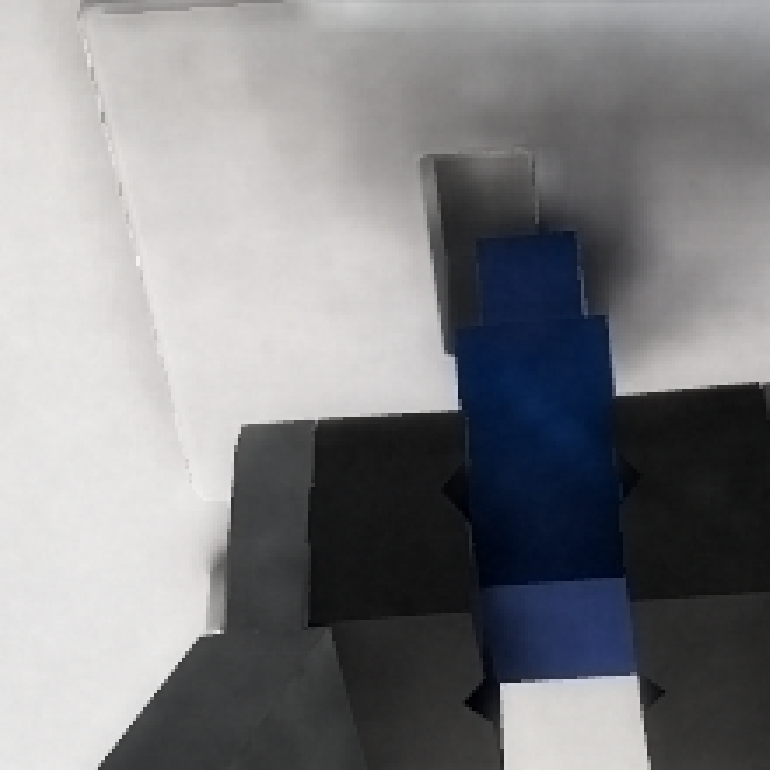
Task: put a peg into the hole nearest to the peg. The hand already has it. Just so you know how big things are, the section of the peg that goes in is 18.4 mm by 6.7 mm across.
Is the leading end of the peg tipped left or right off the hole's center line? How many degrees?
1° left

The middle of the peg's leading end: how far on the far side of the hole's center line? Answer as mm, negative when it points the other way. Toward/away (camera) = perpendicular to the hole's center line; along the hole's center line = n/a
5

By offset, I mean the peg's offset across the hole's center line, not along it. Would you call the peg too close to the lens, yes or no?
No

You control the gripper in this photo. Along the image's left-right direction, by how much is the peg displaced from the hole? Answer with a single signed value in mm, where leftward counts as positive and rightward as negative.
-4 mm

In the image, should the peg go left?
Yes

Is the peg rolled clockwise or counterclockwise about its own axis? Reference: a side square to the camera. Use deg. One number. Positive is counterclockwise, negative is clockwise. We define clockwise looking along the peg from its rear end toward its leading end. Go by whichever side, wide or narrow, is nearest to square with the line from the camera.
3

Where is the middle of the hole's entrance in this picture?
(487, 257)

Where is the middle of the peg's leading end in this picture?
(540, 329)

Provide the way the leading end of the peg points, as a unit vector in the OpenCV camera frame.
[0.04, -0.61, 0.79]

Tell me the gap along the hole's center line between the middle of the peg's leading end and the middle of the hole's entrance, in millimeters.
3

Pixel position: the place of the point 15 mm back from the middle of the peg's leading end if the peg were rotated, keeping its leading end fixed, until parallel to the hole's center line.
(549, 498)

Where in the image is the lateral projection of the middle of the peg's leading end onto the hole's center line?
(487, 284)

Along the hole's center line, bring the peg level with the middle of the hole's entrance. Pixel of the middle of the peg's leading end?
(538, 301)
